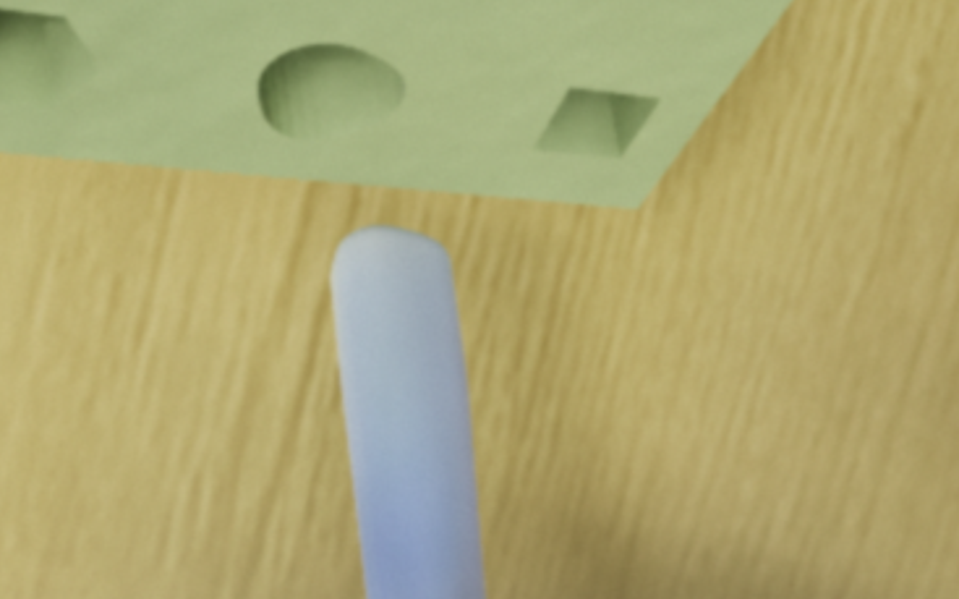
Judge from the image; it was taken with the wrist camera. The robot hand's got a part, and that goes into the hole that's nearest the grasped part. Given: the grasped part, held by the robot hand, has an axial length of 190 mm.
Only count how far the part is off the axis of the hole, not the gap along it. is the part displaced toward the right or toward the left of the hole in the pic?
toward the right

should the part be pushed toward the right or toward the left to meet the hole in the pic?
toward the left

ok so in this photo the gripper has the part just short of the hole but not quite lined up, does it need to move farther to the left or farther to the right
farther to the left

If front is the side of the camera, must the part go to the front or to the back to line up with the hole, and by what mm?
To the front, 5.7 mm.

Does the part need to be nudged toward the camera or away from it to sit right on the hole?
Toward it
